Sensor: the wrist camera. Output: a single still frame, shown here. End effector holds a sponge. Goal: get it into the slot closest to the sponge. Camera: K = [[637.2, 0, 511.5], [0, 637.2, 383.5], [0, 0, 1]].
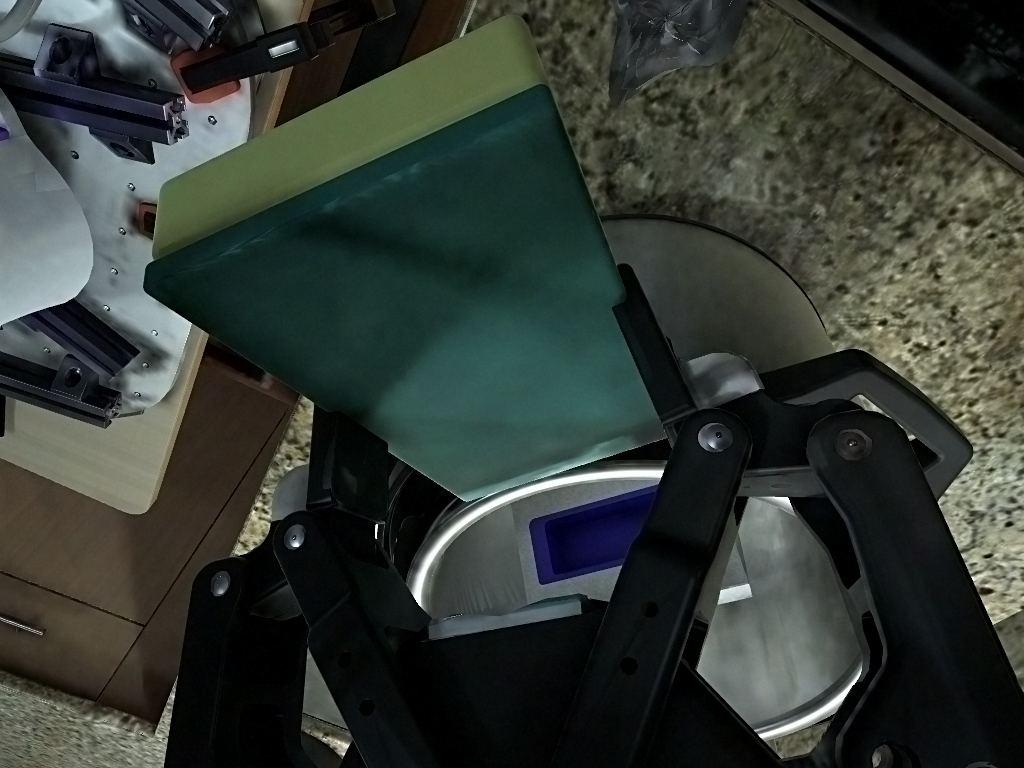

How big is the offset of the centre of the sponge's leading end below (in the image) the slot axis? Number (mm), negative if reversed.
-0.9
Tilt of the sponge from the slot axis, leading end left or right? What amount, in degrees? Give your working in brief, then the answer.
Leading end at (558, 434)
50 mm back along its center line: (504, 366)
If it were straight, that would be at (502, 366)
The difference has a component of 2.7 px right
At about 3.67 px/mm, that's 2.7 / 3.67 = 0.7 mm
Its rear end leans asin(0.7 / 50) = 1° that way, so its leading end points left
=> 1° left
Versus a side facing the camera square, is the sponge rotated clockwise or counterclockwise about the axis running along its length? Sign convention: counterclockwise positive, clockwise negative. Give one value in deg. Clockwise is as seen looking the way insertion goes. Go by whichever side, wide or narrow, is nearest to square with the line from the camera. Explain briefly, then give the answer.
Across its leading end, its midline runs from (459, 467) to (666, 398)
Square to the camera, that would run from (472, 502) to (645, 365)
So it's rolled about 22° clockwise
=> -22
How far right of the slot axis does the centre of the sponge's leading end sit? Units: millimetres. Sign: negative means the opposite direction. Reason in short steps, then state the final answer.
Leading end at (558, 434), slot at (616, 530)
Gap along the axis ≈ 132.3 mm
Pushed straight in, it lands at (636, 526)
Its miss has a component of 20.2 px right
Scale that way ≈ 1.99 px/mm
Offset = 20.2 / 1.99 = 10.2 mm
=> 10.2
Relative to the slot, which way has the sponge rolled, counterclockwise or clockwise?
Counterclockwise
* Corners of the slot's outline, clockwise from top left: (543, 522), (680, 484), (697, 539), (553, 575)
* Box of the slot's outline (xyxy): [543, 484, 697, 575]
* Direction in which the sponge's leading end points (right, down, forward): [0.34, 0.42, 0.84]
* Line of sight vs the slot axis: 17°
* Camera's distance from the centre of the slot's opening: 33.2 cm
